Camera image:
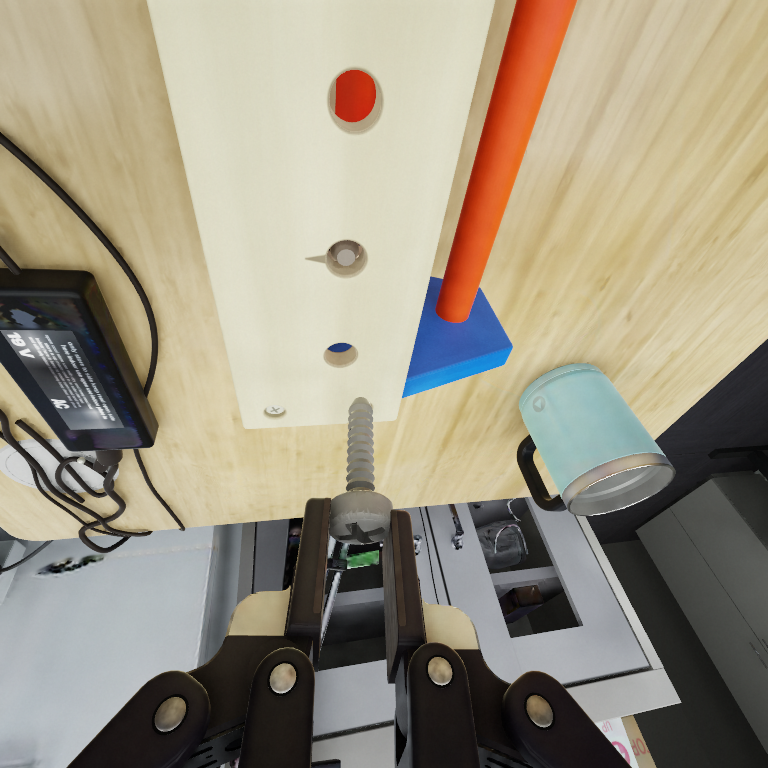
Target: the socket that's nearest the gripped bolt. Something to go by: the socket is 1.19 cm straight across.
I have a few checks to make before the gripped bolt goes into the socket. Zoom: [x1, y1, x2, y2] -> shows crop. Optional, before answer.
[230, 290, 440, 500]
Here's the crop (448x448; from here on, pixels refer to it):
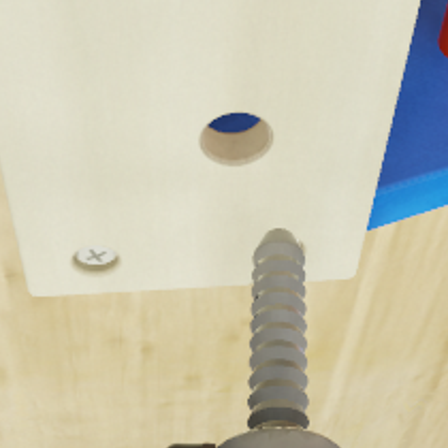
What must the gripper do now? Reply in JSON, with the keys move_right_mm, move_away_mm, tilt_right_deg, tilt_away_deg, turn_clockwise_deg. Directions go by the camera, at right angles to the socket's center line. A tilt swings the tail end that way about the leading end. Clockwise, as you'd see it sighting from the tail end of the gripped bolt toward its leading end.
{"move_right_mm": -4.8, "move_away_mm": -10.1, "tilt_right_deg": 7, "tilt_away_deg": 2, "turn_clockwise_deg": 0}
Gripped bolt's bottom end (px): (278, 238)
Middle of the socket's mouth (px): (236, 140)
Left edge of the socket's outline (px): (202, 145)
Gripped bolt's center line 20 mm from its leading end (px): (278, 334)
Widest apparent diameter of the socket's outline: 69 px
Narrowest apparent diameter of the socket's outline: 50 px
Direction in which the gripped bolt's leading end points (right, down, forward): [-0.04, -0.72, 0.69]
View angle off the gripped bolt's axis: 49°
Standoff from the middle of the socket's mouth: 15.5 mm
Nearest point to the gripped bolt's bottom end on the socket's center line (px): (245, 204)
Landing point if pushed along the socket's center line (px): (268, 175)
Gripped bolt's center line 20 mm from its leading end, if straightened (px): (294, 334)
